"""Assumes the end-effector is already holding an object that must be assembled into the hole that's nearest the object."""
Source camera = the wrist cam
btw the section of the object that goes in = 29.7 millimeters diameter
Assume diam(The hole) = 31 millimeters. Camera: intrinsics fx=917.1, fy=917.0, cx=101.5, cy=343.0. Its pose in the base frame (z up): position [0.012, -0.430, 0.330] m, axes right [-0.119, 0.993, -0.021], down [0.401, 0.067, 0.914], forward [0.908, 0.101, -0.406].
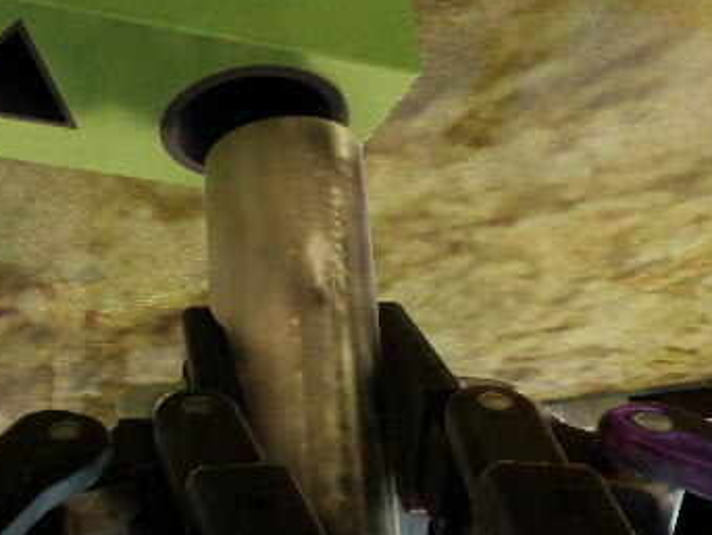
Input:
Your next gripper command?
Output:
Swing the object's tail end 4° towards the camera, pivoting on its leading end. Move the object 0.0052 m left. Then guide it straight in.

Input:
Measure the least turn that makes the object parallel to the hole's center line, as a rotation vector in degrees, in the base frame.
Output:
[1, -3, 0]

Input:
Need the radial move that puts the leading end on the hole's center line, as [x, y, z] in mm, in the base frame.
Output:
[1.7, -4.9, 0.0]

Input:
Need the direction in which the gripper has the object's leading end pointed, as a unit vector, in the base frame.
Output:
[-0.06, -0.02, -1.00]

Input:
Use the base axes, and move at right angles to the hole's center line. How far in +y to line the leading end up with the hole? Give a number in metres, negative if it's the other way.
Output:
-0.0049

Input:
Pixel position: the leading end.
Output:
(281, 158)

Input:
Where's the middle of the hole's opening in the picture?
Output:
(253, 128)

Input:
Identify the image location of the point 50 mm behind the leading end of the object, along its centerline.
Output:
(298, 407)

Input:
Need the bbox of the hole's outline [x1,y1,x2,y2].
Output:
[174, 75, 333, 173]

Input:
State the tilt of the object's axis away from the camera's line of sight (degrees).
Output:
59°

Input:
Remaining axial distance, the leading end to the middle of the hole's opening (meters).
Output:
0.0078 m

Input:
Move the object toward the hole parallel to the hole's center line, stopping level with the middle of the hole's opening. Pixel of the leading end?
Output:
(279, 125)

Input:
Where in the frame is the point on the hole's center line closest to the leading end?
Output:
(254, 161)
